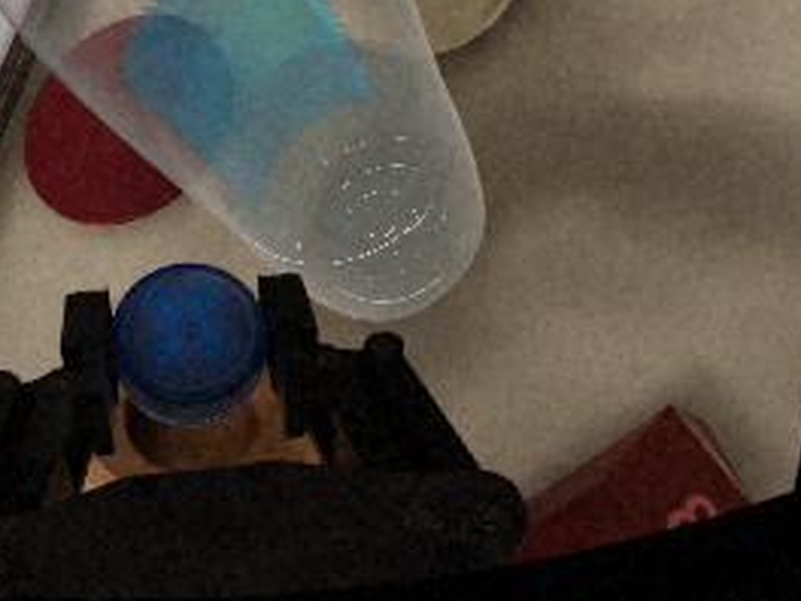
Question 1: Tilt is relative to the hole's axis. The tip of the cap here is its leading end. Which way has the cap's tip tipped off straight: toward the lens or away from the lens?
Away from the lens, by 7°.
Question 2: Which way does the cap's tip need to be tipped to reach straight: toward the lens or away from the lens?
Toward the lens, by 7°.
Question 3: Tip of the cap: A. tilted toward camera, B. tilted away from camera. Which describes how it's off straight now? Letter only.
B
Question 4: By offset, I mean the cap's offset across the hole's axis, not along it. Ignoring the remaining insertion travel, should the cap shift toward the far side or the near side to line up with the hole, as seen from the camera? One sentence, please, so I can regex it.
It should shift toward the near side.
